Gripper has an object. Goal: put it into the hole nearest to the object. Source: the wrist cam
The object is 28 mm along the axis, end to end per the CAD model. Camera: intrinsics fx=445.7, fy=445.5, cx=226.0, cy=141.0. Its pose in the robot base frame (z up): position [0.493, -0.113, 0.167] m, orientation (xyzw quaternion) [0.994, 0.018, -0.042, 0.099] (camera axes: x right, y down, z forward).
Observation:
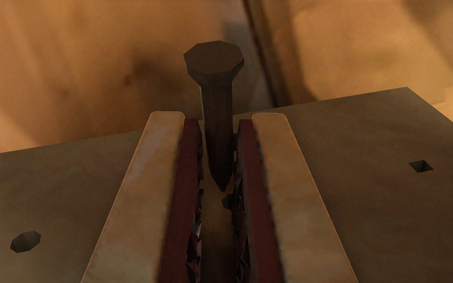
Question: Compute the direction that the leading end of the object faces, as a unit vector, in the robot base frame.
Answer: [0.02, -0.85, -0.53]
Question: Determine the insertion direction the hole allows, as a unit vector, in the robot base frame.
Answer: [0.06, -0.93, -0.37]
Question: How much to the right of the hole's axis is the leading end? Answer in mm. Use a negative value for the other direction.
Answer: -2.1
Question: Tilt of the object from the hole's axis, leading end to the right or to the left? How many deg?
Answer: Left, 1.0°
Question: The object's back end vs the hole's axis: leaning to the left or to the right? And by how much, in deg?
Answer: Right, 1.0°
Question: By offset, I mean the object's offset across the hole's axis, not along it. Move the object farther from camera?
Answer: Yes
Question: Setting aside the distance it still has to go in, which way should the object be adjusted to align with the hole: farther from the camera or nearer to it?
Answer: Farther
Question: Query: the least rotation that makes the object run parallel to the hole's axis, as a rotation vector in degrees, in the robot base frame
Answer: [-10, -1, 2]
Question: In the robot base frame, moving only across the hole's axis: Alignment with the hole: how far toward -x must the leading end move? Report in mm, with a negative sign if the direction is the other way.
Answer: -2.0
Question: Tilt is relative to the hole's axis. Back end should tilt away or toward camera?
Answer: away
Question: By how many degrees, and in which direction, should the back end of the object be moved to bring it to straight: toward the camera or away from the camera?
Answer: 10.4°, away from the camera
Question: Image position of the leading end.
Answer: (222,189)
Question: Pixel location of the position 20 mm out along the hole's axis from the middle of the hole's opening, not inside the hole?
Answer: (228,105)
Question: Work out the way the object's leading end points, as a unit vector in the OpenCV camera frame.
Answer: [0.04, 0.73, 0.68]
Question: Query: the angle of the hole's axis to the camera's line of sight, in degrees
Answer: 49.5°
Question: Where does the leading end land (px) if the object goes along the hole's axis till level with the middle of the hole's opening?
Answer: (224,205)
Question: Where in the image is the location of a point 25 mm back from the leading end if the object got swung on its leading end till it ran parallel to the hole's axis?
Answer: (210,57)
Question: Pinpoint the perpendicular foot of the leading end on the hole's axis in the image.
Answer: (234,186)
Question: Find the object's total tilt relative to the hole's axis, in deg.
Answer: 10.5°
